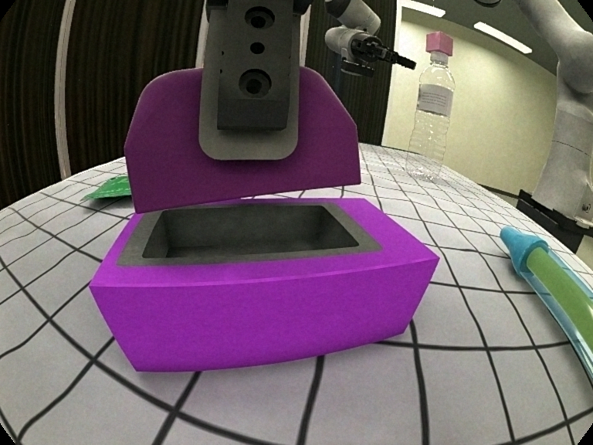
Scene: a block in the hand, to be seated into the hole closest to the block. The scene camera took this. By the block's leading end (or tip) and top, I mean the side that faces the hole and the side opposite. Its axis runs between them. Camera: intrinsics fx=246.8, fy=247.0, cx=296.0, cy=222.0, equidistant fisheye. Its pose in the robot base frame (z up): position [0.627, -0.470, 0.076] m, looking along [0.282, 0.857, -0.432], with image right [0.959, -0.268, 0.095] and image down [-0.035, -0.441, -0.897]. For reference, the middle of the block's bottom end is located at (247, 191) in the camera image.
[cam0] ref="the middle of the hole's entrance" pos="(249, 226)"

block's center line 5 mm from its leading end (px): (245, 175)
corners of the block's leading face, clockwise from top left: (132, 215), (161, 200), (322, 179), (363, 184)
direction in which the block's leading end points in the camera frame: [0.08, 0.97, 0.24]
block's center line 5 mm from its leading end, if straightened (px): (247, 175)
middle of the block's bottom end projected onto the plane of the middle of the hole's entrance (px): (246, 226)

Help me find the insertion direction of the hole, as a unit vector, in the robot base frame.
[0.00, 0.00, -1.00]

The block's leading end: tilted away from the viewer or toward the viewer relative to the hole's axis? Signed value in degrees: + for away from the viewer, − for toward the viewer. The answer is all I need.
-13

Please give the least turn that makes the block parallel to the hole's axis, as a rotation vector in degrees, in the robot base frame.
[14, 7, 0]

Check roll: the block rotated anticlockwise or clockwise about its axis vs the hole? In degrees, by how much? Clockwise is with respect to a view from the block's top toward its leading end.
1 deg anticlockwise

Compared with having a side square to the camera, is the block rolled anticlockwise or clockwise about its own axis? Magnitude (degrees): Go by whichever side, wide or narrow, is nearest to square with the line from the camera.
5 deg anticlockwise

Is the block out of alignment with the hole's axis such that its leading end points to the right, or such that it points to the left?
right

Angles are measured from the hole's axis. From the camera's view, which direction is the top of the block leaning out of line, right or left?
Left
